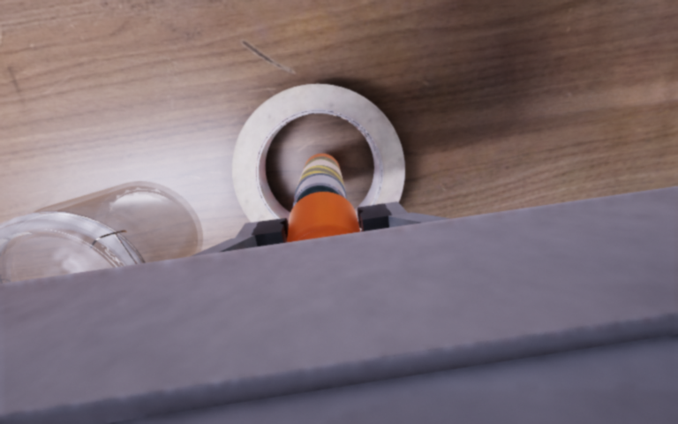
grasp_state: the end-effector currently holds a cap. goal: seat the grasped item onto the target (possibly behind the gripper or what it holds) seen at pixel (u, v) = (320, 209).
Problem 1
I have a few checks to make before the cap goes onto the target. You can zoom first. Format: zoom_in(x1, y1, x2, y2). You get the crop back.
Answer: zoom_in(230, 120, 370, 260)
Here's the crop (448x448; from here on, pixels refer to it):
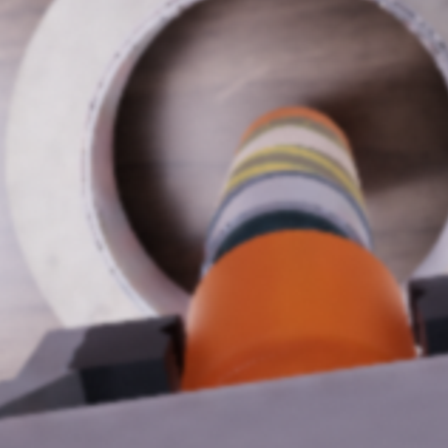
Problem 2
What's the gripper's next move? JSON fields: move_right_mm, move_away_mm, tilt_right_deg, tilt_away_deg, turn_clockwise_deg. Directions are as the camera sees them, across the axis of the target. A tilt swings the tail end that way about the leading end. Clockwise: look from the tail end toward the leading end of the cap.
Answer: {"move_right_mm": -1.4, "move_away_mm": 0.6, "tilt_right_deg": -3, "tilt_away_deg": -12, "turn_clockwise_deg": 0}
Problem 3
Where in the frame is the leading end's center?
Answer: (297, 328)
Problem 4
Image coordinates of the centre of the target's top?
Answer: (288, 287)
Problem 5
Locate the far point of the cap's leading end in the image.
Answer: (293, 417)
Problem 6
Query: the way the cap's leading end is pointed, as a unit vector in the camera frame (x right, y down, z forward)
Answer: [-0.08, -0.49, 0.87]
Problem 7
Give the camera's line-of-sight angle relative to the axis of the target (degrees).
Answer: 17
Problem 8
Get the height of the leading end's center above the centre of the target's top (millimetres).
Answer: 18.9
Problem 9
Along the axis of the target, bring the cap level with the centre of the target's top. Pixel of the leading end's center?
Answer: (298, 283)
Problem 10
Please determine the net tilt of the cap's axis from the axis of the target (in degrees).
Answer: 12
